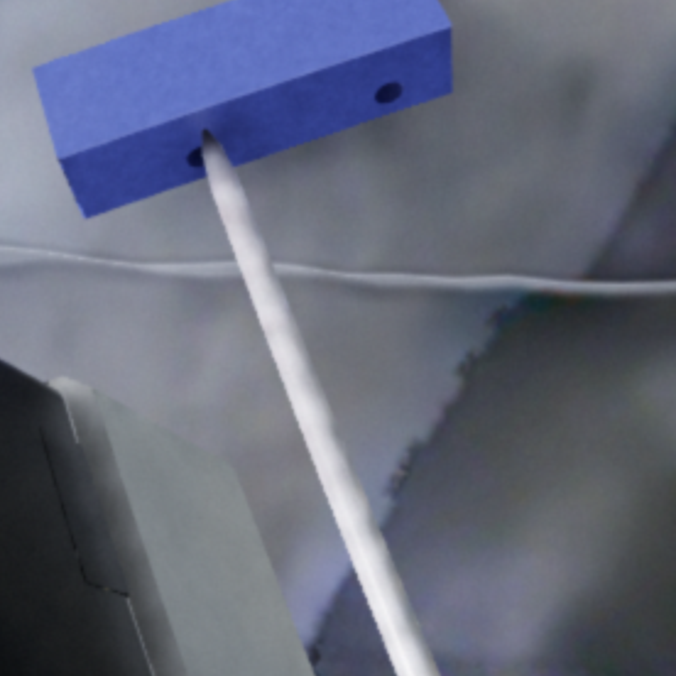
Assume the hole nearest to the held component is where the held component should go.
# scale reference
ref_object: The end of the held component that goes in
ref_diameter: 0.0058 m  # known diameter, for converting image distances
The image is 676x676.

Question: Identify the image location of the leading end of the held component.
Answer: [204, 131]
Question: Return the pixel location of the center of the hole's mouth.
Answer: [201, 156]
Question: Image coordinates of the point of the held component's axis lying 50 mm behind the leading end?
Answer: [274, 308]
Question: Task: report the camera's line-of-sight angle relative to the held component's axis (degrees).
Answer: 43 degrees
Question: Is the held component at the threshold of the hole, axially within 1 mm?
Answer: yes
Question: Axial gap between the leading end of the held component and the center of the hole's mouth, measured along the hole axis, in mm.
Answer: 0.8 mm
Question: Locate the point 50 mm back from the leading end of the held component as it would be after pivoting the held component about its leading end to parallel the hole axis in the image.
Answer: [283, 330]
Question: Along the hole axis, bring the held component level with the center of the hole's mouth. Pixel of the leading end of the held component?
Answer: [203, 128]
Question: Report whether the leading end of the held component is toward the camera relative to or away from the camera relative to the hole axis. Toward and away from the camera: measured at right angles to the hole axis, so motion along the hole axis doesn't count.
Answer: toward
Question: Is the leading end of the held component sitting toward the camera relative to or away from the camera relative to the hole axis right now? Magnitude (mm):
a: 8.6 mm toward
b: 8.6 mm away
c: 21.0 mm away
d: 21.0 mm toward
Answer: a
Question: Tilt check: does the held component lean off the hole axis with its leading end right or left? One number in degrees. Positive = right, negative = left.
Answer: 0
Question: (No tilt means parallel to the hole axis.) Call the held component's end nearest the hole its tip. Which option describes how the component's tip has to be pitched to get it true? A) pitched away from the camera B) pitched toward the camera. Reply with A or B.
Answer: B
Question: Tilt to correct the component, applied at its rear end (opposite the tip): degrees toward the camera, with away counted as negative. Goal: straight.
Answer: -9°
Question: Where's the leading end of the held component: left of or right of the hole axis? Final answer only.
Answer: right
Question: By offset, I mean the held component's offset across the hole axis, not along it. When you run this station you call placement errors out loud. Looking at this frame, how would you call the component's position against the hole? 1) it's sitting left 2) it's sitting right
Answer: 2
